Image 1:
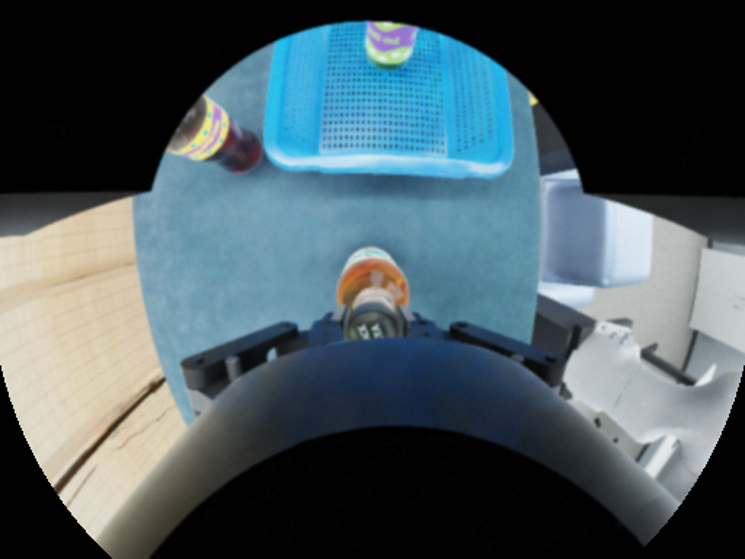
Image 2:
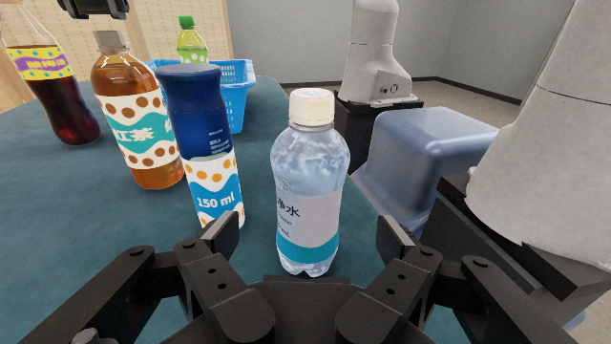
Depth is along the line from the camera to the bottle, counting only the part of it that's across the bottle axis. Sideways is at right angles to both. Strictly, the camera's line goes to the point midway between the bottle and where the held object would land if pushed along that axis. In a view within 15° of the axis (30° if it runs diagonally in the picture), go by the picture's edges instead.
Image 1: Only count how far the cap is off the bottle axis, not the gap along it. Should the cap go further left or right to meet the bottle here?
right

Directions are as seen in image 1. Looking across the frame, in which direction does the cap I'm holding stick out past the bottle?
To the left.
